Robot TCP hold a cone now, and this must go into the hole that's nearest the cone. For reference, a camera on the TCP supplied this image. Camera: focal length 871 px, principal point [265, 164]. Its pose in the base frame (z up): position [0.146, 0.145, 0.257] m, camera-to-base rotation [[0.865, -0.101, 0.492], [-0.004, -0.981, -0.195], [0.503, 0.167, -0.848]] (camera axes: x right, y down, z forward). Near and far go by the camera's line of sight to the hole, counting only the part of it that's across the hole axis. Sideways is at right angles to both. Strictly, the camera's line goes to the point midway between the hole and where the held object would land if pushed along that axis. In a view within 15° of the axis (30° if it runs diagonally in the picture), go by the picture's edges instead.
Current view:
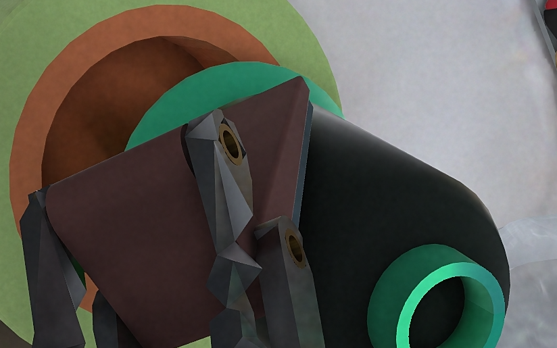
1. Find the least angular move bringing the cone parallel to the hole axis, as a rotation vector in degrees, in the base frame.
[-2, 7, 0]
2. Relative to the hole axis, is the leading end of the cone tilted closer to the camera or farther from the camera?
Farther
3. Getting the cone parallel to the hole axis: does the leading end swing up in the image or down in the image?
Down
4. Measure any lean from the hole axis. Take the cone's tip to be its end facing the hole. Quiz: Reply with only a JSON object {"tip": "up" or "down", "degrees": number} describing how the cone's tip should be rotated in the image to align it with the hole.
{"tip": "down", "degrees": 4.7}
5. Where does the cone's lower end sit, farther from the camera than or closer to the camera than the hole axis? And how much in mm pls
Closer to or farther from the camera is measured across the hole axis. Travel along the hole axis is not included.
Farther, 16.7 mm
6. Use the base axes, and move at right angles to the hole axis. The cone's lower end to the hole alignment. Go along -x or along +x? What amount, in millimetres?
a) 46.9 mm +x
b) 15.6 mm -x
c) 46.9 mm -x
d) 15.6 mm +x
b
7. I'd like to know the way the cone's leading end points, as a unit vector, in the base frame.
[0.12, 0.03, -0.99]
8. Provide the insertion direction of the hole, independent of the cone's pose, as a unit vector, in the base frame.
[0.00, 0.00, -1.00]
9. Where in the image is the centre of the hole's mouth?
[170, 168]
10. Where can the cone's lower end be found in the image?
[241, 192]
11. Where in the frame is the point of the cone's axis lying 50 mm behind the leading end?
[326, 246]
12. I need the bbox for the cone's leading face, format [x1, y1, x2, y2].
[114, 61, 354, 315]
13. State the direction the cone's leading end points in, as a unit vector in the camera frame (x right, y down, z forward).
[-0.39, -0.21, 0.90]
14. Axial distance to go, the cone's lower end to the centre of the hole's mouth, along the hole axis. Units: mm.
11.6 mm
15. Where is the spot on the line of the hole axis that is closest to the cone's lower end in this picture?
[188, 176]
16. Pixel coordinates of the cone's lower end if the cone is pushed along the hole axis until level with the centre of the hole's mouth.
[221, 184]
